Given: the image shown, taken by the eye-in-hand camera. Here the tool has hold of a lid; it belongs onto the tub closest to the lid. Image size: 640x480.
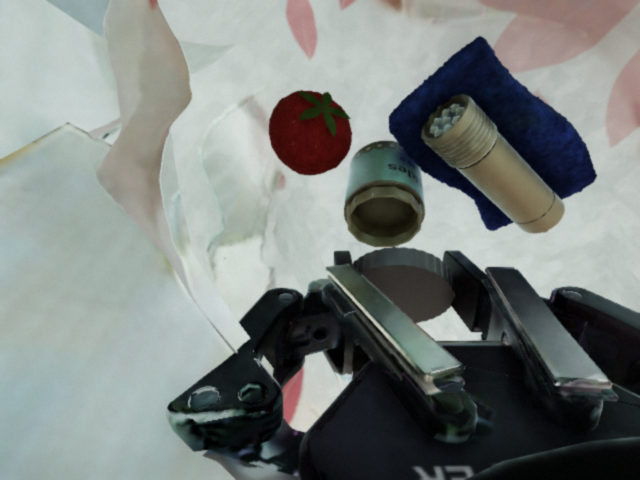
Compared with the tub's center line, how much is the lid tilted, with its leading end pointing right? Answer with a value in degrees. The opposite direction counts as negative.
0.6
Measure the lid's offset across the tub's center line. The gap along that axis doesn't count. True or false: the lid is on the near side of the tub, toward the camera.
True
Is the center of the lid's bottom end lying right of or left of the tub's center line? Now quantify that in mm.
right, 7.1 mm
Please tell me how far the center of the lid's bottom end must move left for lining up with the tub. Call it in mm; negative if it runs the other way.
7.1
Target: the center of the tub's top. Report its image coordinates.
(383, 223)
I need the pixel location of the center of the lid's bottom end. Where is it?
(397, 280)
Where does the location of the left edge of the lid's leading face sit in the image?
(347, 279)
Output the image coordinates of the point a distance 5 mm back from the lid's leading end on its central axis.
(398, 289)
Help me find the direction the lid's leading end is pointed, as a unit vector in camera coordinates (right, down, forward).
[0.14, -0.74, 0.66]
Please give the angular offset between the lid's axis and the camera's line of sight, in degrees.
54.2°
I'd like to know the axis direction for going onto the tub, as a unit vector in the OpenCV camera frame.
[0.13, -0.74, 0.66]
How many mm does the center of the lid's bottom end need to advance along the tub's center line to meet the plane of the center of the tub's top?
42.1 mm
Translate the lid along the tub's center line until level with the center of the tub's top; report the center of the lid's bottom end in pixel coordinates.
(396, 218)
